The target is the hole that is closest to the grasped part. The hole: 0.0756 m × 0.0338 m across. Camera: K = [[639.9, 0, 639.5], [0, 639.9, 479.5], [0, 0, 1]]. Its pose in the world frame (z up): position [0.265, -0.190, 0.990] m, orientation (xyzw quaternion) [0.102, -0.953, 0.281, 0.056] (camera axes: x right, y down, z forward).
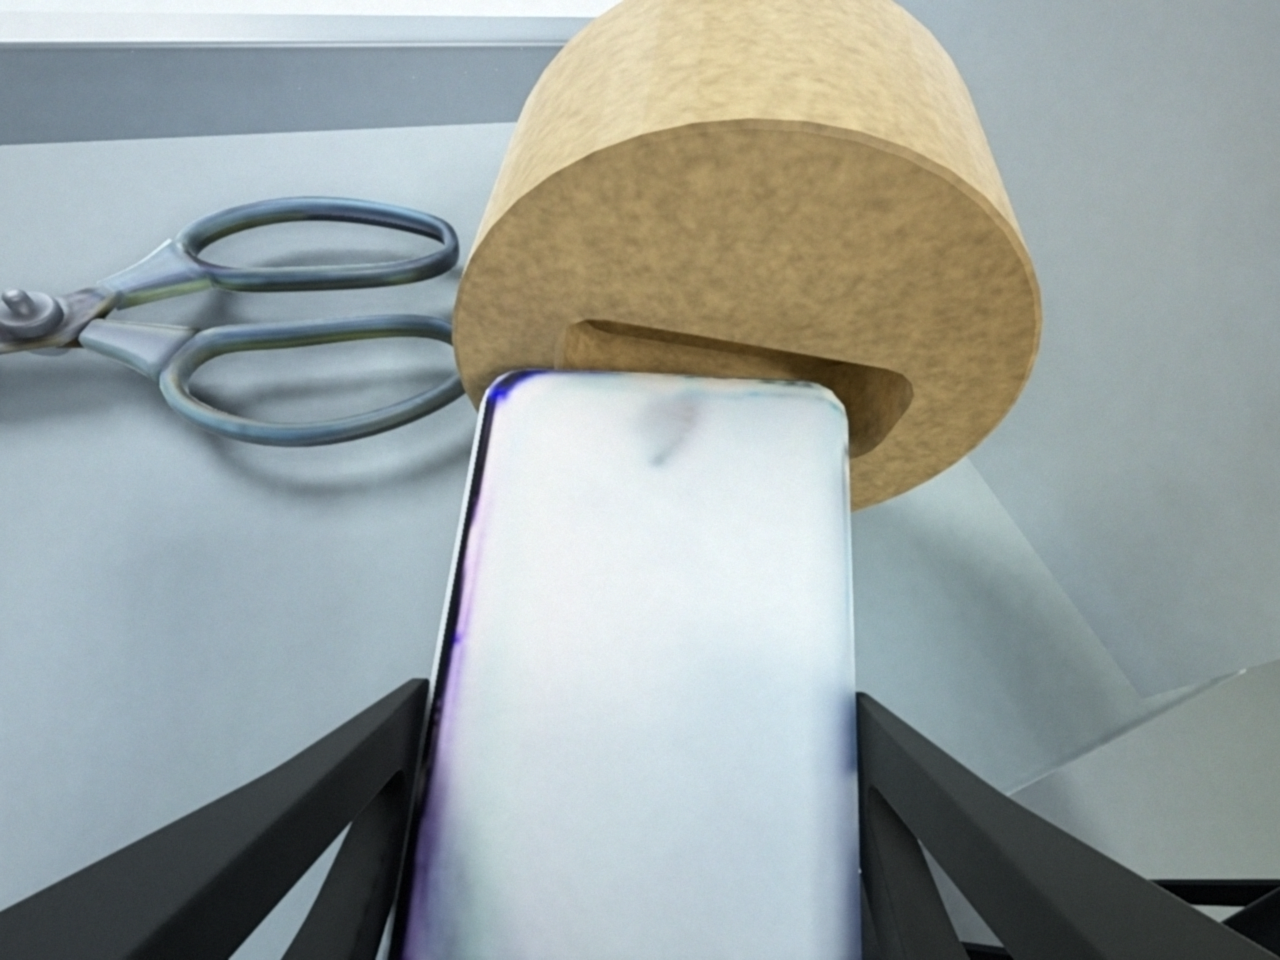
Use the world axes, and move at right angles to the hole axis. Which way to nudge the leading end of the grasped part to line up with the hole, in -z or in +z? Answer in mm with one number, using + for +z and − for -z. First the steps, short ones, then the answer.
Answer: Move right ≈ 13.5 mm, along [-0.98, -0.08, 0.20]
Move away from the camera ≈ 3.7 mm, along [-0.20, -0.02, -0.98]
z: 13.5 × 0.2 + 3.7 × -0.98 = -0.9 mm
Final answer: -0.9
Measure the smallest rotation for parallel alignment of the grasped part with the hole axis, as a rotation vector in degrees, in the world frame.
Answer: [13, 1, -3]
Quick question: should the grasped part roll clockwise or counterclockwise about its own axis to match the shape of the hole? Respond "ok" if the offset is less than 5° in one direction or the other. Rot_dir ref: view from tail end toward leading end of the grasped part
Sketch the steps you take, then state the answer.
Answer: Across its leading end, its midline runs from (518, 387) to (817, 398)
Matched to the hole, that would run from (514, 373) to (809, 410)
So it's rolled about 11° counterclockwise
Final answer: Clockwise
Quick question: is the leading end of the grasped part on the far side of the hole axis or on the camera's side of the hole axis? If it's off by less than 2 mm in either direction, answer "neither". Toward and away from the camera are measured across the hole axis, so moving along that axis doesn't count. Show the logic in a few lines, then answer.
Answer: Leading end at (664, 392), hole at (727, 398)
Gap along the axis ≈ 2.3 mm
Pushed straight in, it lands at (665, 384)
Its miss has a component of 11.3 px towards the camera
Scale that way ≈ 3.09 px/mm
Offset = 11.3 / 3.09 = 3.7 mm
Final answer: Camera's side
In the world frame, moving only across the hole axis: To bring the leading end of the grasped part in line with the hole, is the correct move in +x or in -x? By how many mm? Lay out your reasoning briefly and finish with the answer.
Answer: Move right ≈ 13.5 mm, along [-0.98, -0.08, 0.20]
Move away from the camera ≈ 3.7 mm, along [-0.20, -0.02, -0.98]
x: 13.5 × -0.98 + 3.7 × -0.2 = -14.0 mm
Final answer: -x, 14.0 mm
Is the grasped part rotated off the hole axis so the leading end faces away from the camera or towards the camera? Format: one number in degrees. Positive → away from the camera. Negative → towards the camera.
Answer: -13
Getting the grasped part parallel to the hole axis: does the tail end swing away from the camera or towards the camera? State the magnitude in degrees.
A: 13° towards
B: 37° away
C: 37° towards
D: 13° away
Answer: A
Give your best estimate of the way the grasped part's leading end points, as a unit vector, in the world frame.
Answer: [0.12, -0.97, 0.23]
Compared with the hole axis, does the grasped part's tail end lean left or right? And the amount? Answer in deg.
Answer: 0°
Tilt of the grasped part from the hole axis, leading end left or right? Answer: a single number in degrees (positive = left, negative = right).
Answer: 0
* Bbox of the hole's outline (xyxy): [553, 320, 913, 459]
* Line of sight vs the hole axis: 50°
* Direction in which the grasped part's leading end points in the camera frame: [0.08, -0.94, 0.33]
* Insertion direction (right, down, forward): [0.09, -0.84, 0.54]
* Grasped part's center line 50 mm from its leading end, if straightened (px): (644, 618)
